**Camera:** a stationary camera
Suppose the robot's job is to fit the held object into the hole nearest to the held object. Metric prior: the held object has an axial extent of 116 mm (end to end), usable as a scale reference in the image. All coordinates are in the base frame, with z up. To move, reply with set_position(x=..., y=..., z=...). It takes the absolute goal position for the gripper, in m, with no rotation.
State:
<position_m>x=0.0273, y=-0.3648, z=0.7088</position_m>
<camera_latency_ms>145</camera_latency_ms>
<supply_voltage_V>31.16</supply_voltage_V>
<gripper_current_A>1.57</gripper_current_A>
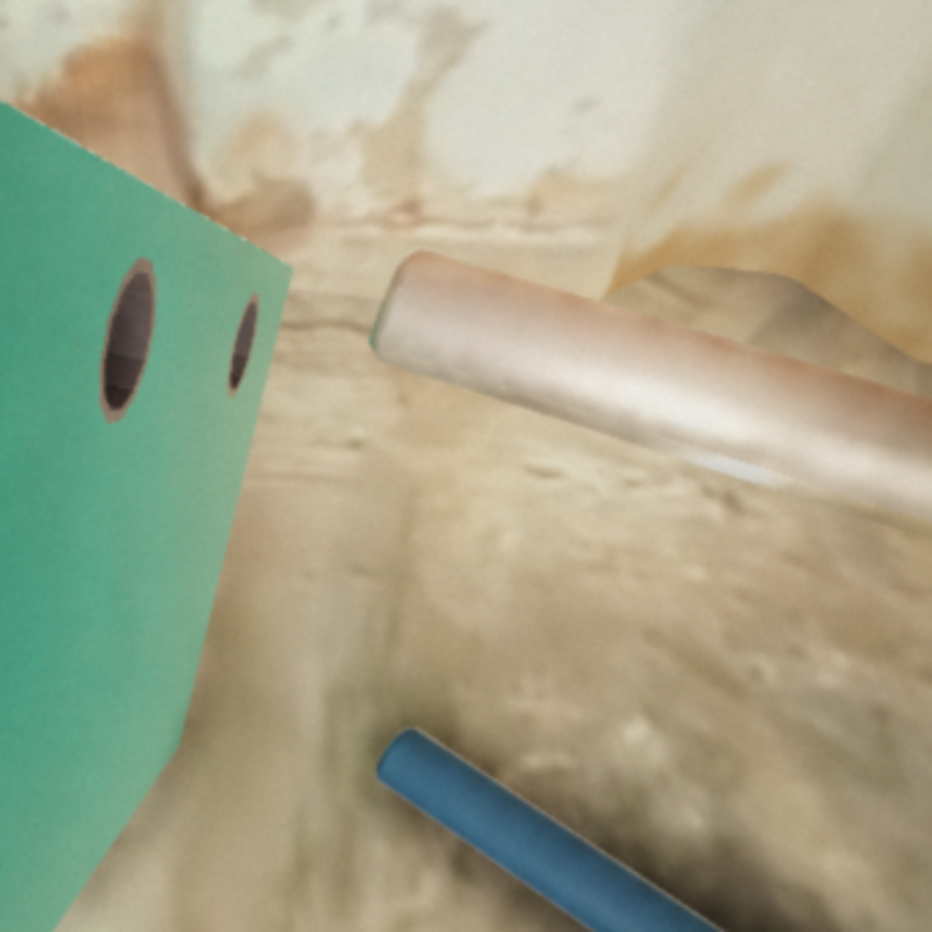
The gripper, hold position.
set_position(x=0.0273, y=-0.3648, z=0.7088)
